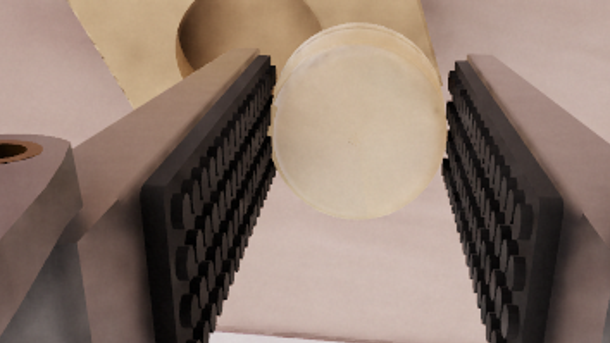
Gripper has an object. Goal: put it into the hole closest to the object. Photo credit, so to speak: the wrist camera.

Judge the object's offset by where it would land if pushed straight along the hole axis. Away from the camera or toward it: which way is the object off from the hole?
toward
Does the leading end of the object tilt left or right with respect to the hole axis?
right
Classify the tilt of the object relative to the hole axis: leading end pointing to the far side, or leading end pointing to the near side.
far side
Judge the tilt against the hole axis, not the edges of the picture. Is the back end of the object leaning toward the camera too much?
Yes
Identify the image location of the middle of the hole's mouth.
(251, 54)
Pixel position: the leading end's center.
(358, 110)
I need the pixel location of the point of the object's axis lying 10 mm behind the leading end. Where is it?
(357, 126)
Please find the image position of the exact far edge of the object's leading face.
(365, 189)
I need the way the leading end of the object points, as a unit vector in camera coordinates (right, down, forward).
[0.02, -0.50, 0.87]
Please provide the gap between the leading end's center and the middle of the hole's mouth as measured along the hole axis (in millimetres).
30
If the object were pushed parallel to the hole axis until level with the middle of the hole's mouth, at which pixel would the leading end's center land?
(340, 36)
